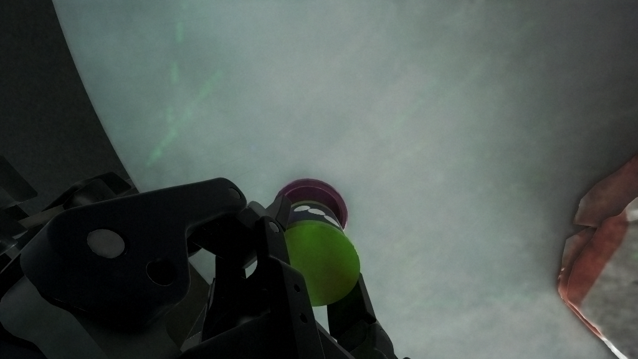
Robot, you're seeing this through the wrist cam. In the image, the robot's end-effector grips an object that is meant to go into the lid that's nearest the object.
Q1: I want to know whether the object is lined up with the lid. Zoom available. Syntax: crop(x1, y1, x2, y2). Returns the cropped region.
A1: crop(240, 150, 390, 300)
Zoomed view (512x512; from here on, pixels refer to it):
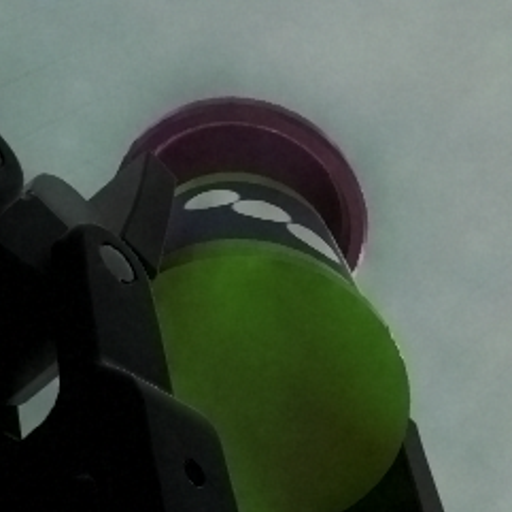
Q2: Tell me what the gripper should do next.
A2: Swing the object's back end 3° left, pivoting on its leading end. Move the object 4.5 mm closer to the camera. Then push it straight in.
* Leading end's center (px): [237, 258]
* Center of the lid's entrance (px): [237, 225]
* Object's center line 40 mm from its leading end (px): [233, 375]
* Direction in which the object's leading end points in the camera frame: [-0.02, -0.27, 0.96]
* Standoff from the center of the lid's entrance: 4.9 mm
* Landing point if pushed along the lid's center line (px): [238, 247]
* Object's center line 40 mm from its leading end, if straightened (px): [218, 375]
